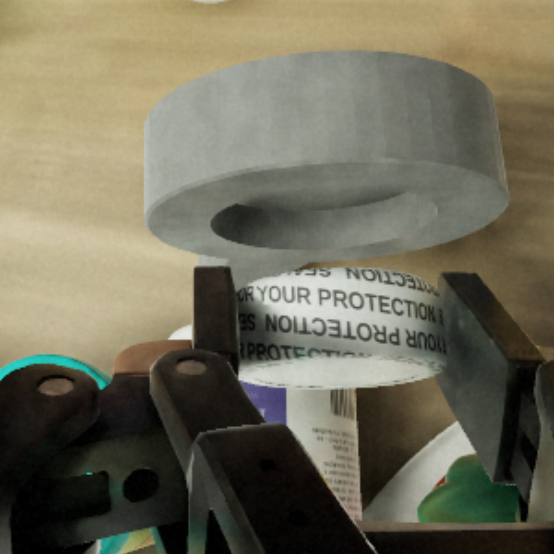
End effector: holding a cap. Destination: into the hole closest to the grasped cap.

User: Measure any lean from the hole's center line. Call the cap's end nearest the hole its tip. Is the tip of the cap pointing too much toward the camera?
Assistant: No
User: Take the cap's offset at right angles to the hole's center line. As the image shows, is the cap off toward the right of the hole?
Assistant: Yes
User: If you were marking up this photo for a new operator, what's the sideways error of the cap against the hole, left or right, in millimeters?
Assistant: Right, 0.9 mm
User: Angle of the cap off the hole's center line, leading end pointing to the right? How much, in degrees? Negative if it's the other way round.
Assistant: 0
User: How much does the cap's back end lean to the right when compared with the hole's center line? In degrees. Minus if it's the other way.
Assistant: 0
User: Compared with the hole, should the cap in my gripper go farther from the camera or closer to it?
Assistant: It should go farther from the camera.
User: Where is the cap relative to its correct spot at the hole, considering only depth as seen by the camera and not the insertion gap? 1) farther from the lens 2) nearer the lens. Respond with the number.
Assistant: 2
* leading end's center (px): (332, 293)
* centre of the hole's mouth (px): (322, 221)
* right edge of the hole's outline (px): (437, 214)
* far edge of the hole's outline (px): (324, 249)
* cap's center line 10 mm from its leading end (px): (335, 345)
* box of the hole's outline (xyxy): [210, 186, 437, 249]
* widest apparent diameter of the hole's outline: 228 px
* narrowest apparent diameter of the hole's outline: 62 px
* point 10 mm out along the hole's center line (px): (325, 270)
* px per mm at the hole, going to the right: 5.0
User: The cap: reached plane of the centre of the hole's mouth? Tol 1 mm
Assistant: no
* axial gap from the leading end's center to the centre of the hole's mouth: 15.8 mm
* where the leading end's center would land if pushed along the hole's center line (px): (326, 213)
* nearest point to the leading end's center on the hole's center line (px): (327, 299)
